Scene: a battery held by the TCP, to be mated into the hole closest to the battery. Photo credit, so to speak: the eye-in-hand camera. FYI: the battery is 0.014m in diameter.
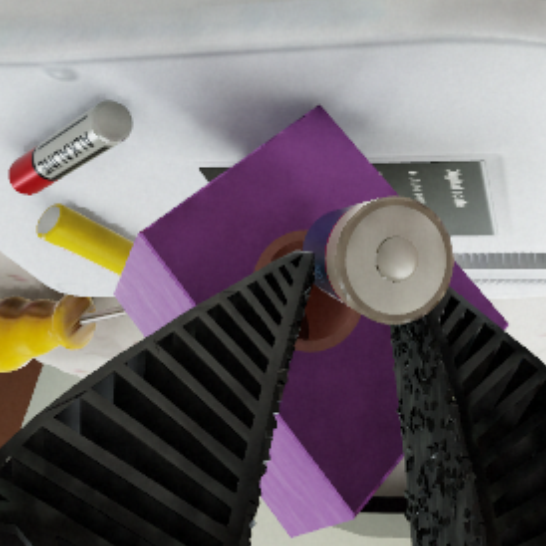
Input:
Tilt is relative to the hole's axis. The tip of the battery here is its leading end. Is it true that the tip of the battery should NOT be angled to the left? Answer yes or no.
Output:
no
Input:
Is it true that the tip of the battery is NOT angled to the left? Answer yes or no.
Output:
yes
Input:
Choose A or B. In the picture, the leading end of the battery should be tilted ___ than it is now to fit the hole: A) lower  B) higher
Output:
A
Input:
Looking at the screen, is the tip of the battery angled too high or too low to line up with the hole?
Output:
Too high
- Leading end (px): [342, 251]
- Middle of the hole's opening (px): [309, 288]
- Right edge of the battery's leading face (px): [382, 257]
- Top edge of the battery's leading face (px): [346, 209]
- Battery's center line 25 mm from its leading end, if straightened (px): [396, 195]
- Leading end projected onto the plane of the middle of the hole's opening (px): [308, 287]
